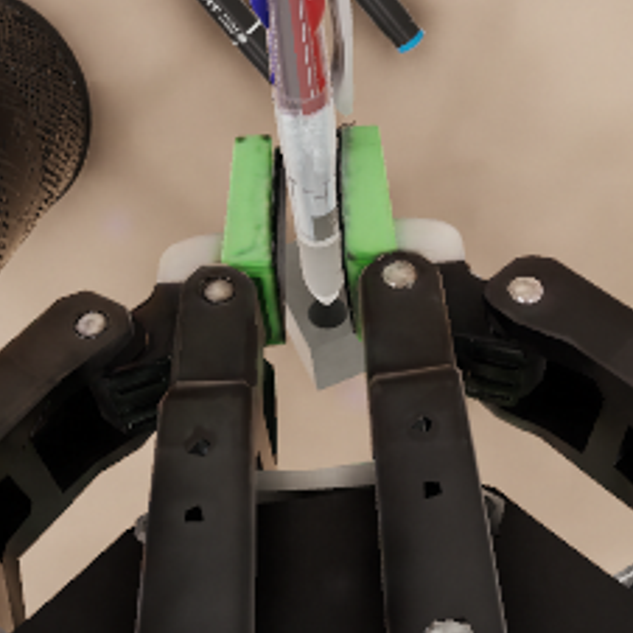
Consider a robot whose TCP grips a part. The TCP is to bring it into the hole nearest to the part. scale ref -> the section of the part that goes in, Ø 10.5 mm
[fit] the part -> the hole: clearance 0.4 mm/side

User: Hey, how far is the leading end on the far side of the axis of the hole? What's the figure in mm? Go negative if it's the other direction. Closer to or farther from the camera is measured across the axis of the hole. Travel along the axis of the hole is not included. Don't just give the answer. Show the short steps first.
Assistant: Leading end at (327, 299), hole at (327, 312)
Gap along the axis ≈ 2.3 mm
Pushed straight in, it lands at (327, 303)
Its miss has a component of 8.8 px away from the camera
Scale that way ≈ 2.8 px/mm
Offset = 8.8 / 2.8 = 3.1 mm
Answer: 3.1
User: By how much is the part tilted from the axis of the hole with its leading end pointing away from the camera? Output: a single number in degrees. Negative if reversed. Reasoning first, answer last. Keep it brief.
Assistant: If it were straight, the part would be seen about 35° from end-on
It's seen about 20° from end-on
Its back end leans 35 - 20 = 15° towards the camera, so its leading end points away from the camera
Answer: 15
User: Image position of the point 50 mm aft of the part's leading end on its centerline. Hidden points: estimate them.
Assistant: (318, 227)
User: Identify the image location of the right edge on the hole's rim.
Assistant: (347, 309)
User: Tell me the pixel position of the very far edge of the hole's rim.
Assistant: (325, 297)
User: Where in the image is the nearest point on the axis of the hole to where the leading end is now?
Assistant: (326, 308)
